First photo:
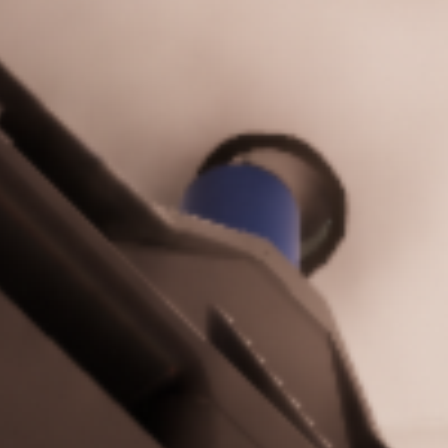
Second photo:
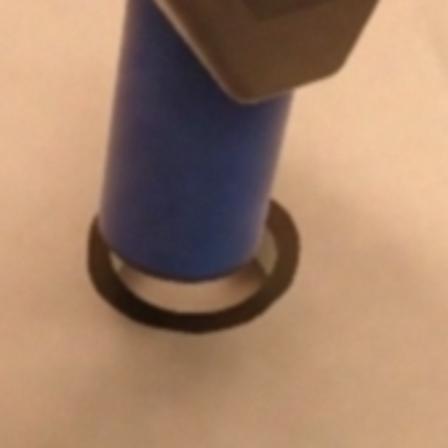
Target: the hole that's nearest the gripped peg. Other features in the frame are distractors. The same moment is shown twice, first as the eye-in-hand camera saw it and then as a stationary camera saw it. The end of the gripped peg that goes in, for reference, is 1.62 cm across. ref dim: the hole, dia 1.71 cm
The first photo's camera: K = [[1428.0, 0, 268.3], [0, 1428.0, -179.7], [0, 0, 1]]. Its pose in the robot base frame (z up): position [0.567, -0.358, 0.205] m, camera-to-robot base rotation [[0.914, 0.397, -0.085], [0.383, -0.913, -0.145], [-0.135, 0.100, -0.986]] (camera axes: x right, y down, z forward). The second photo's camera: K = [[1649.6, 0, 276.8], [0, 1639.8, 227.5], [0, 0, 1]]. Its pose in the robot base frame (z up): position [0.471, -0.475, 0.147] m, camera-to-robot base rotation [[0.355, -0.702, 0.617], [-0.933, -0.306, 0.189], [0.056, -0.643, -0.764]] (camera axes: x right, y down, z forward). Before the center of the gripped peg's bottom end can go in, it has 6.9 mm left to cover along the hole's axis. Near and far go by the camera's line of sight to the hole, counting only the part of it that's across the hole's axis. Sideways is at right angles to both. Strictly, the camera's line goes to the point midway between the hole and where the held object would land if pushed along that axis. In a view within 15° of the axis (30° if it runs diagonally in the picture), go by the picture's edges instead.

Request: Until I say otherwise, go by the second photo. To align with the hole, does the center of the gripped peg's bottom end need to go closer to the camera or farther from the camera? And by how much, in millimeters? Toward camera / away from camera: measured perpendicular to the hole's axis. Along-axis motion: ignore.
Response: Farther, 3 mm
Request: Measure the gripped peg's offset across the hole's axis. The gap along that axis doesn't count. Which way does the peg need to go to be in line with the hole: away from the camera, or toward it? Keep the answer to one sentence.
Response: It needs to go away from the camera.
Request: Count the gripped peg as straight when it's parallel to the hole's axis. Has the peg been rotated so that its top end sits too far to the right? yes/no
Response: yes
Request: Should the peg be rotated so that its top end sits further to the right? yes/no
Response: no
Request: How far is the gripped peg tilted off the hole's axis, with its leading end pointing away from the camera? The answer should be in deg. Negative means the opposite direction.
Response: -6
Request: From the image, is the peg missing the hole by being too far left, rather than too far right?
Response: Yes
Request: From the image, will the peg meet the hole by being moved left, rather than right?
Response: No
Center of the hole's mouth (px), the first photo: (269, 209)
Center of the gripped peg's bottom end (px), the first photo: (238, 216)
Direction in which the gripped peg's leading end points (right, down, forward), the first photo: [0.03, -0.21, 0.98]
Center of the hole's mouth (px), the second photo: (193, 247)
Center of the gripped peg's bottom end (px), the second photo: (179, 227)
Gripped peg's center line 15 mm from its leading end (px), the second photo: (199, 113)
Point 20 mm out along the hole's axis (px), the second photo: (197, 112)
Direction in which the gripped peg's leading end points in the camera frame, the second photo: [-0.17, 0.71, 0.68]
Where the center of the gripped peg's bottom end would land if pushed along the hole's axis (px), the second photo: (178, 271)
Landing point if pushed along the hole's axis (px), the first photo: (246, 197)
